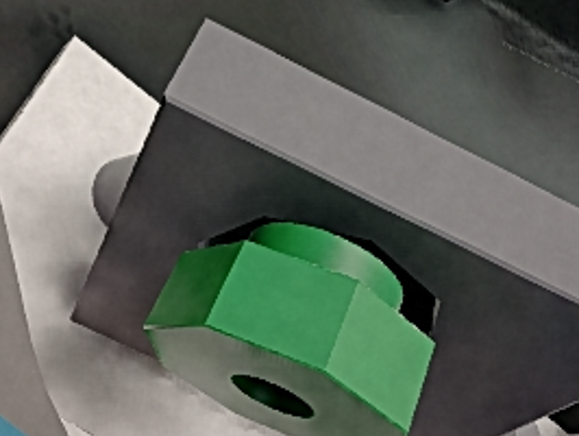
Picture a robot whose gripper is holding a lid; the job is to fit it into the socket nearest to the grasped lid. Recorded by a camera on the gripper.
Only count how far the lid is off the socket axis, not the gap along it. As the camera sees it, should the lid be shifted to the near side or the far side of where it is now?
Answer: the far side
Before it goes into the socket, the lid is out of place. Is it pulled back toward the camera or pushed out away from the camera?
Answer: Pulled back
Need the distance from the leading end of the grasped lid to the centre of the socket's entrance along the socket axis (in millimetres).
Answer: 4
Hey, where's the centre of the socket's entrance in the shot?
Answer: x=314, y=298
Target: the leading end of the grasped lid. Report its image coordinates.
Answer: x=324, y=269
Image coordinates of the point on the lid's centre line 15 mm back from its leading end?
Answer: x=291, y=349
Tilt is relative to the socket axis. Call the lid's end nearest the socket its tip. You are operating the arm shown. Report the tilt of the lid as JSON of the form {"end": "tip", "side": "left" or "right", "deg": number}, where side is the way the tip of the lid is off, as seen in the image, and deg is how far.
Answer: {"end": "tip", "side": "right", "deg": 5.7}
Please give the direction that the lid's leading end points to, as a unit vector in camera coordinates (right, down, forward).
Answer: [0.38, -0.76, 0.53]
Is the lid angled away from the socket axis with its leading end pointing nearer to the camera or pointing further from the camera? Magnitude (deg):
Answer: 8.4° nearer
